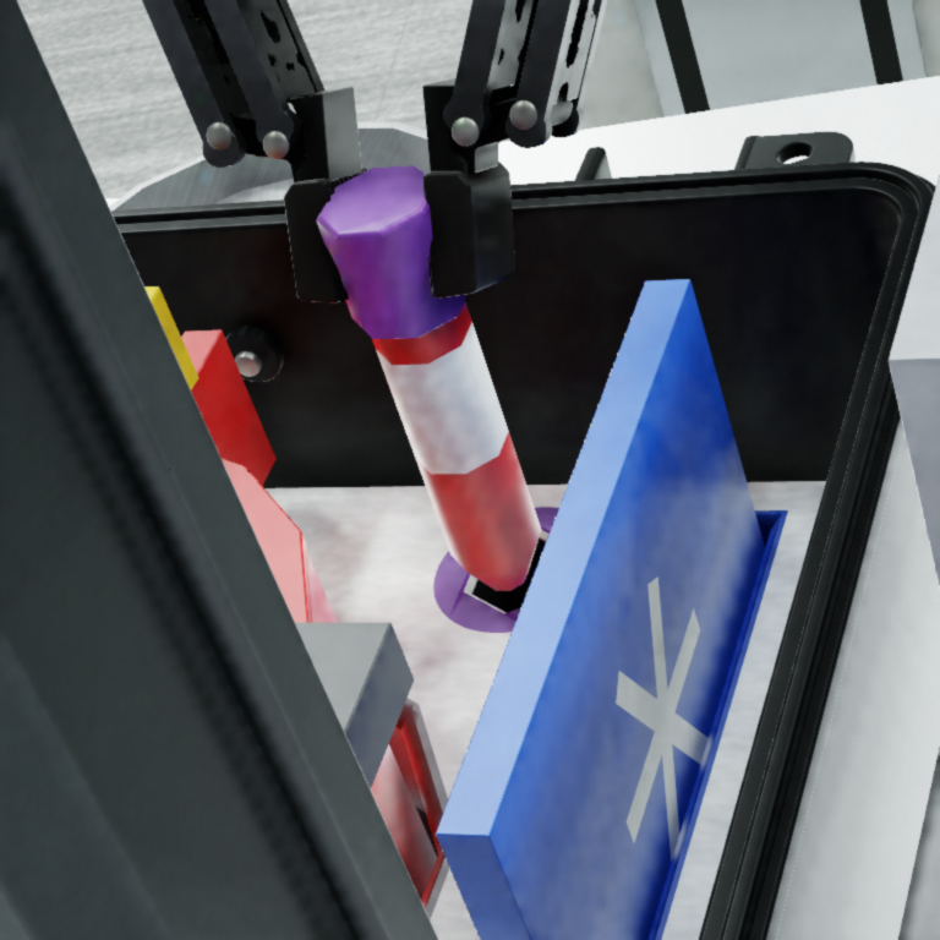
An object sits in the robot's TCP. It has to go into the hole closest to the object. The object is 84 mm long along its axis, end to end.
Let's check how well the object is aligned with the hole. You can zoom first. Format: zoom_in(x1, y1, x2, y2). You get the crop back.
zoom_in(290, 330, 760, 800)
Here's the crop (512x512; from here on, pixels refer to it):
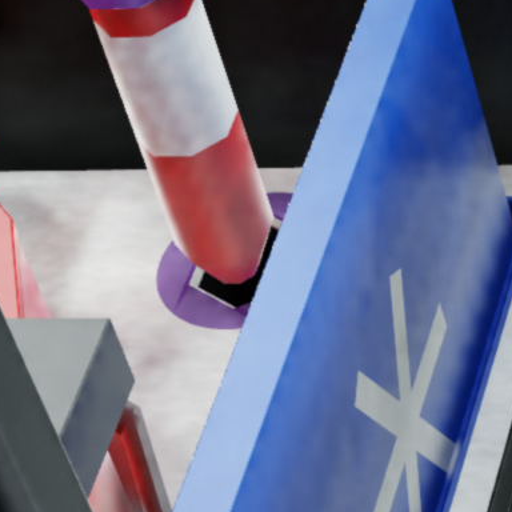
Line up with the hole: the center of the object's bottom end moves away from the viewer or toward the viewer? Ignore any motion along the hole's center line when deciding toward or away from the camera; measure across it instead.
away
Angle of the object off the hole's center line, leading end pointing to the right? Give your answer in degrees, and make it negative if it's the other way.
-1
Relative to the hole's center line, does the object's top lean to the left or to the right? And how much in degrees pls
1 degree right
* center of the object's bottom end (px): (238, 270)
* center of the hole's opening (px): (251, 259)
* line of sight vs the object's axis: 50 degrees
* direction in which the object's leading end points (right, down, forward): [0.26, 0.75, 0.61]
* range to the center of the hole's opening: 47.3 cm
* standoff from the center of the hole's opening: 3 mm
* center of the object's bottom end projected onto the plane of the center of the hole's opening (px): (242, 283)
